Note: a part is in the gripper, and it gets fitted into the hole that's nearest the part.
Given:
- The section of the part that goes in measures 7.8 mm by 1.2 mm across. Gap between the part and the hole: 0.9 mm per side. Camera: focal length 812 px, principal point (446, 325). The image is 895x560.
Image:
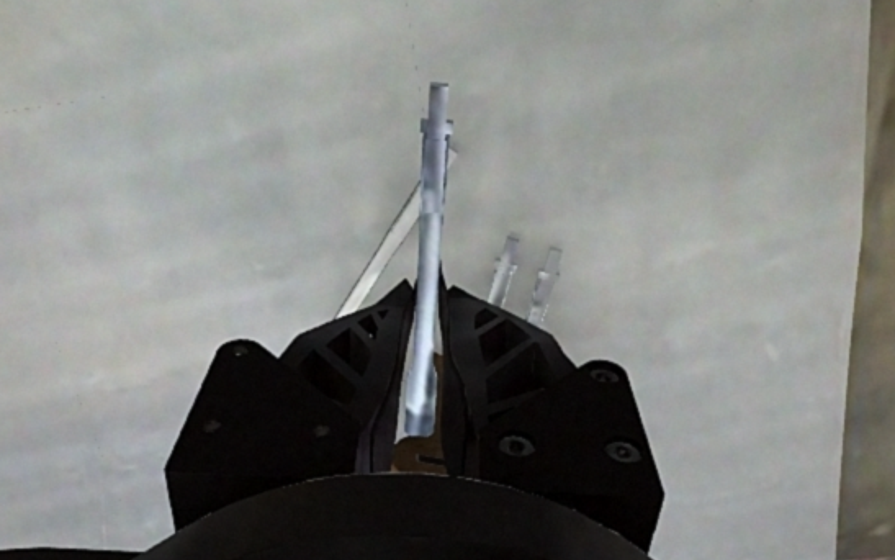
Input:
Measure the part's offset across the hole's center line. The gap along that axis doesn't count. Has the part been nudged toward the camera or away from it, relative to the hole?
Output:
Away from it
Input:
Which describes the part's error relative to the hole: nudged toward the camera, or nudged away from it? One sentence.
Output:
It's nudged away from the camera.
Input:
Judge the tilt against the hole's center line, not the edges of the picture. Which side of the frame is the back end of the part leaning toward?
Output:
Left
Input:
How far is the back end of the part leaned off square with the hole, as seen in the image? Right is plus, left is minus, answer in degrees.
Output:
-8°
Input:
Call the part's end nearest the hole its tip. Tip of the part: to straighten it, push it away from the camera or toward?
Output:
Toward
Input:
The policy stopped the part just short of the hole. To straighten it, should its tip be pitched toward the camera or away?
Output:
Its tip should be pitched toward the camera.
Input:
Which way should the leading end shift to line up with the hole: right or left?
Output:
Right
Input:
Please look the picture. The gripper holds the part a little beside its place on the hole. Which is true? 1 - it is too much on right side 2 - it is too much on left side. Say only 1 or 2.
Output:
2
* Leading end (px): (418, 435)
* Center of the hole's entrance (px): (436, 461)
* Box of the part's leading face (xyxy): [404, 433, 433, 437]
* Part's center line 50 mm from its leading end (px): (428, 269)
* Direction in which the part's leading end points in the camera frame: [-0.06, 0.85, 0.53]
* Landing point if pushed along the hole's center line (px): (416, 446)
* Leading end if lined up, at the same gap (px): (439, 450)
